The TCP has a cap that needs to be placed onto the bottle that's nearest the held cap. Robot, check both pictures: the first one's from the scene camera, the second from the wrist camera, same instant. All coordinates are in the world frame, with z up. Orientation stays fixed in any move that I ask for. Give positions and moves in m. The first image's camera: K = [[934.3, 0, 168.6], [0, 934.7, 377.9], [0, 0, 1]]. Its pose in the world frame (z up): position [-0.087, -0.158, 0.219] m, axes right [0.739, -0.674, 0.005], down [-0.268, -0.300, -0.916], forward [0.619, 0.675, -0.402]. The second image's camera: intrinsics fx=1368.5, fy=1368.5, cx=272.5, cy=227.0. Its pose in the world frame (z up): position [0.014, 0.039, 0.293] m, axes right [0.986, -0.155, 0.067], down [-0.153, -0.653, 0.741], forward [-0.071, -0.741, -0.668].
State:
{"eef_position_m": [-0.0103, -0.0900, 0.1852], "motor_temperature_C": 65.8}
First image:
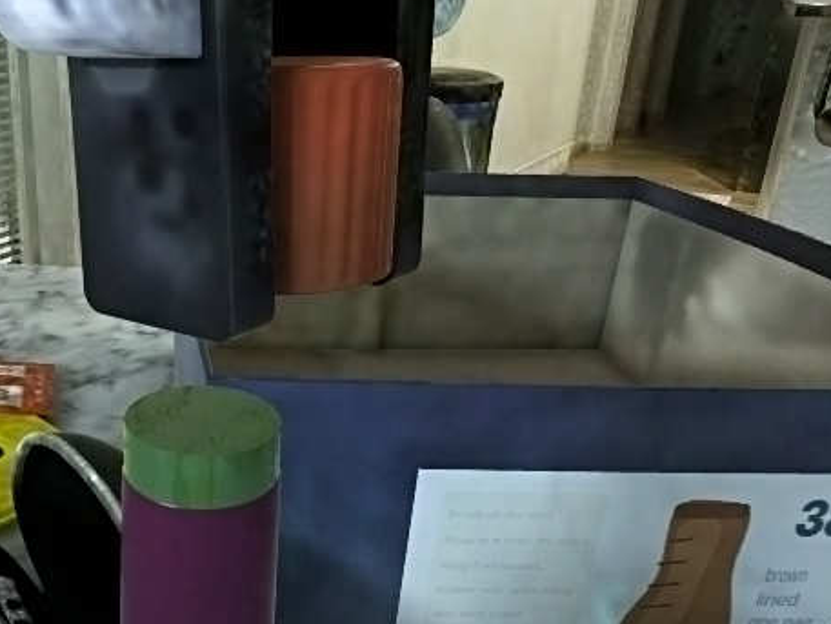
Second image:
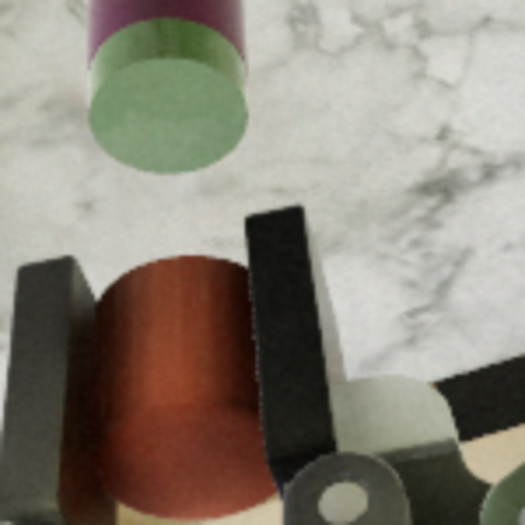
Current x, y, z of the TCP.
[-0.0103, -0.0900, 0.1852]

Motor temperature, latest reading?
65.8 C

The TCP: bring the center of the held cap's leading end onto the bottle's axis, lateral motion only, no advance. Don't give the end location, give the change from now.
[0.0004, 0.0124, 0.0000]
